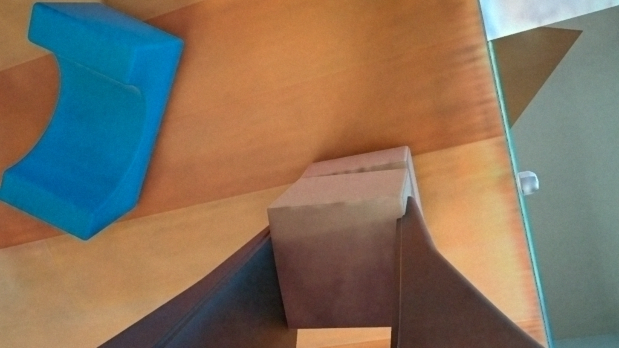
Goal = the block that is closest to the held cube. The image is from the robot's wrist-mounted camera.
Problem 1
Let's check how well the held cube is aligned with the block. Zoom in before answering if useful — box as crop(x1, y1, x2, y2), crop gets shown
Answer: crop(260, 100, 470, 310)
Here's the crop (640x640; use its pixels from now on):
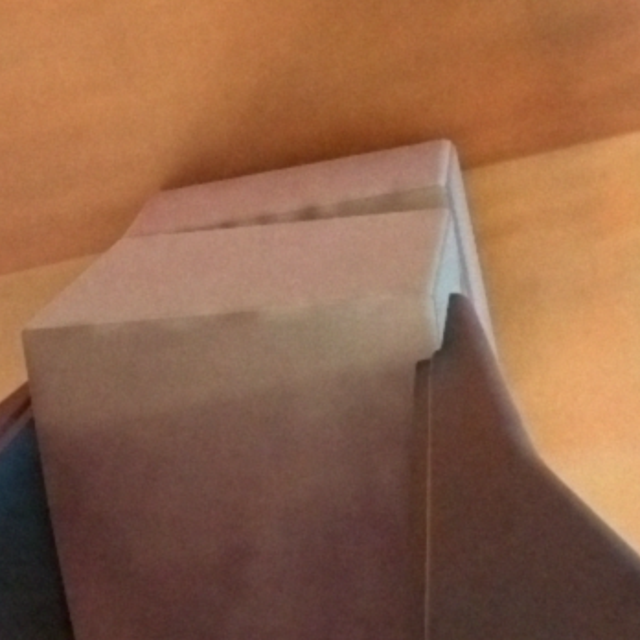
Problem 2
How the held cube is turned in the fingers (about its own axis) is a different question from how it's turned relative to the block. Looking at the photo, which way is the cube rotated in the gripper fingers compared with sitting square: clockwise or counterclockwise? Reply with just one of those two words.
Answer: clockwise
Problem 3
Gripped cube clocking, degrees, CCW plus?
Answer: -5°
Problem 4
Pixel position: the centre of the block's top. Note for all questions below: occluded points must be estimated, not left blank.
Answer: [311, 363]
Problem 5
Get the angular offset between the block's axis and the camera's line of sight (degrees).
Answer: 24 deg
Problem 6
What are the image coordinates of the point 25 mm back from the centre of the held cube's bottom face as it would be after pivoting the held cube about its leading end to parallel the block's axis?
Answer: [260, 518]
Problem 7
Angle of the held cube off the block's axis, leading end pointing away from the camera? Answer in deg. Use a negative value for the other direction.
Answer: 5
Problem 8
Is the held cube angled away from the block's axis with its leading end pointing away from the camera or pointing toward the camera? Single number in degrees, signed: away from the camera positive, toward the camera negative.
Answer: 5
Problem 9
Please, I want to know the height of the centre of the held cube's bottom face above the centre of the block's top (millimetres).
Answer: 4.1 mm
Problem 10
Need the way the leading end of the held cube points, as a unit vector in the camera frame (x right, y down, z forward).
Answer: [0.22, -0.21, 0.95]
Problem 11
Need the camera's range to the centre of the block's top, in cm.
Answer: 14.5 cm
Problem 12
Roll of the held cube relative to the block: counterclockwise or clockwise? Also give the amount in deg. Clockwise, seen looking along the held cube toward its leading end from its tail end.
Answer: clockwise, 5 deg
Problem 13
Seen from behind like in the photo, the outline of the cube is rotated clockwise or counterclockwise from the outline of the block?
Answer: clockwise
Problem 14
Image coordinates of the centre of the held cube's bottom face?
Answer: [300, 382]
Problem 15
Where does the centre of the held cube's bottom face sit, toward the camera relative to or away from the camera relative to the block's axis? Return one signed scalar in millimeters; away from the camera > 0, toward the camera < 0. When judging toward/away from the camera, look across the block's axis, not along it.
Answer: 0.3
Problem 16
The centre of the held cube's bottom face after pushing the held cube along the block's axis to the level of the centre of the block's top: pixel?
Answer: [305, 364]
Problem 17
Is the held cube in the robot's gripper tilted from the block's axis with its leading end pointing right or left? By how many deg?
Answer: right, 2 deg
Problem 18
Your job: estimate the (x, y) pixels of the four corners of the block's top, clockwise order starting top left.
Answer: [110, 240], [450, 179], [512, 486], [186, 527]
